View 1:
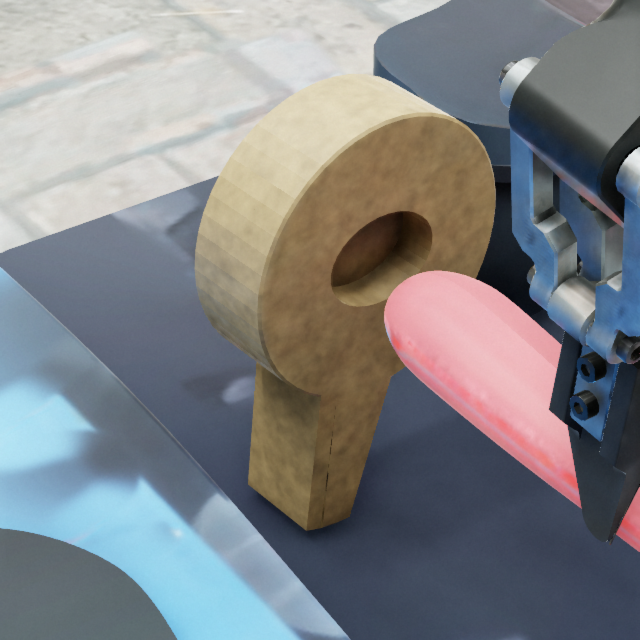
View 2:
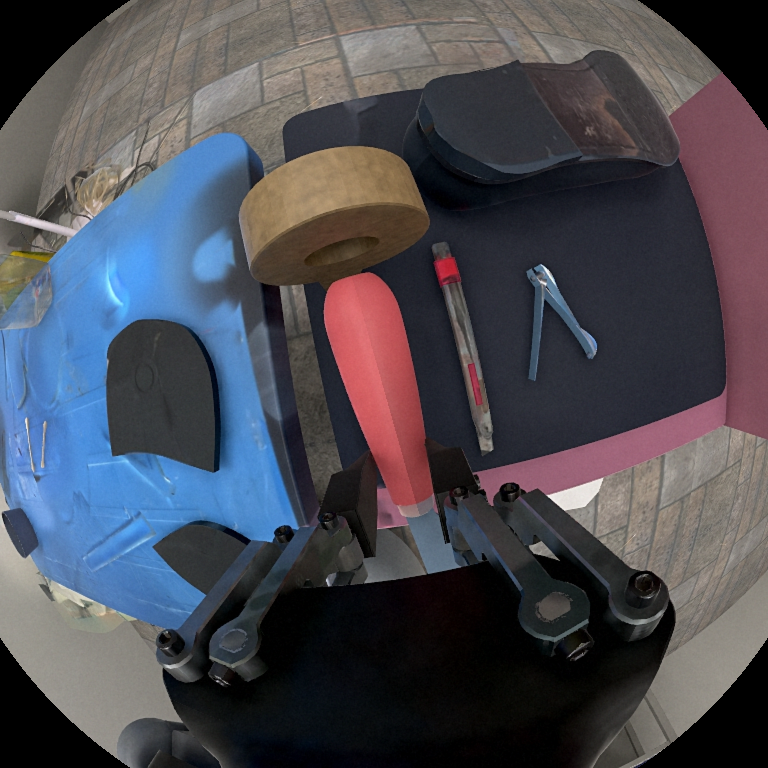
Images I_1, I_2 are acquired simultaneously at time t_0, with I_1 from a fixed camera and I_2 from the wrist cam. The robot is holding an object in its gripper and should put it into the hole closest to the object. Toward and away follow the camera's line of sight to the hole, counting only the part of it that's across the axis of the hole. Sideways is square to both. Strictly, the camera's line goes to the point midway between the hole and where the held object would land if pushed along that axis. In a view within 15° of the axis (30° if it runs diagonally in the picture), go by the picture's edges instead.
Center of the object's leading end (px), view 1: [411, 295]
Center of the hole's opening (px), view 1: [382, 259]
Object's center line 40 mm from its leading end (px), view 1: [527, 386]
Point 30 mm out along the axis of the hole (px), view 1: [468, 315]
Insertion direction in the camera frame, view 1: [-0.64, -0.44, 0.63]
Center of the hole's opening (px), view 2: [341, 251]
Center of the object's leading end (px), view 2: [350, 277]
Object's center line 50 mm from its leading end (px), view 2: [385, 392]
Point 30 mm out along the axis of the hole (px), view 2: [362, 321]
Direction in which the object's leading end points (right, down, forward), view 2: [-0.29, -0.94, -0.18]
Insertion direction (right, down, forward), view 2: [-0.29, -0.95, -0.10]
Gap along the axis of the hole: 10.5 mm
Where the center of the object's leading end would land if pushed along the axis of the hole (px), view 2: [343, 254]
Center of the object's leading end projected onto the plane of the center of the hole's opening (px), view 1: [381, 275]
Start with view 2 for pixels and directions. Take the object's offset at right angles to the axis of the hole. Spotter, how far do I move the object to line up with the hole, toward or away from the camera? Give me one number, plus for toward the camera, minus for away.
+4.7 mm
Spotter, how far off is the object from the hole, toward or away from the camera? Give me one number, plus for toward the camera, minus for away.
-4.7 mm
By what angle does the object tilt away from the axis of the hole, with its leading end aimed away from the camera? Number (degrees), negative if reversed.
-5
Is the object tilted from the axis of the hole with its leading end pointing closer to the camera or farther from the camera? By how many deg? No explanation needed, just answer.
Closer, 5°
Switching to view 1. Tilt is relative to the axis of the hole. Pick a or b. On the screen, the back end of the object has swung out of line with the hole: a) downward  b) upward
a
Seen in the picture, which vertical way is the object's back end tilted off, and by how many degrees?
Down, 4°
